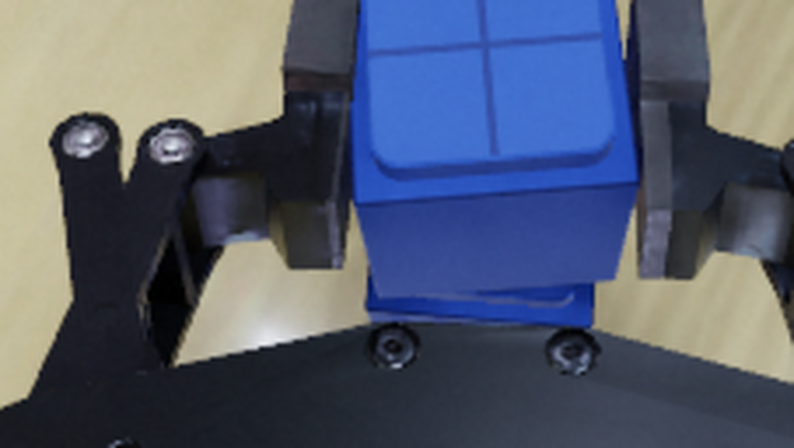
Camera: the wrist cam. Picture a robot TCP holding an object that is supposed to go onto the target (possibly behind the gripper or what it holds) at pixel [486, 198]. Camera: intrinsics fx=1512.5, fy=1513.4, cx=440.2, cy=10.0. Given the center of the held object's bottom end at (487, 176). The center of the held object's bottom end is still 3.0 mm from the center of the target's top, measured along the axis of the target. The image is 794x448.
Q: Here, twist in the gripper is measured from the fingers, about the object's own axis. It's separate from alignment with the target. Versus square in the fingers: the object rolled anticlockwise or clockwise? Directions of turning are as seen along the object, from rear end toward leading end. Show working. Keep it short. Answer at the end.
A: Across its leading end, its midline runs from (371, 185) to (603, 167)
Square in the fingers, that would run from (371, 173) to (604, 179)
So it's rolled about 6° anticlockwise
Final answer: Anticlockwise
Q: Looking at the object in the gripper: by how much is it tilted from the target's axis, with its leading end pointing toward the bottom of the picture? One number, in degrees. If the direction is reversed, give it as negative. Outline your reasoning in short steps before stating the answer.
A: Leading end at (487, 176)
30 mm back along its center line: (485, 91)
If it were straight, that would be at (485, 108)
The difference has a component of 17.4 px toward the top of the picture
At about 8.1 px/mm, that's 17.4 / 8.1 = 2.1 mm
Its rear end leans asin(2.1 / 30) = 4° that way, so its leading end points toward the bottom of the picture
Final answer: 4
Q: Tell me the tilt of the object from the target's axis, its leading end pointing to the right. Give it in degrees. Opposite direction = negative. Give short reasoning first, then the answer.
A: Leading end at (487, 176)
30 mm back along its center line: (485, 91)
If it were straight, that would be at (485, 108)
The difference has a component of 0.6 px to the right
At about 8.51 px/mm, that's 0.6 / 8.51 = 0.1 mm
Its rear end leans asin(0.1 / 30) = 0° that way
Final answer: 0
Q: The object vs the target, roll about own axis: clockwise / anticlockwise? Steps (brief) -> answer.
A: Across its leading end, its midline runs from (371, 185) to (603, 167)
Matched to the target, that would run from (371, 168) to (603, 185)
So it's rolled about 9° anticlockwise
Final answer: Anticlockwise
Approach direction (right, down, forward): [0.04, 0.37, 0.93]
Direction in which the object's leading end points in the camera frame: [0.03, 0.43, 0.90]
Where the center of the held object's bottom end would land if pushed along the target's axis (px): (487, 182)
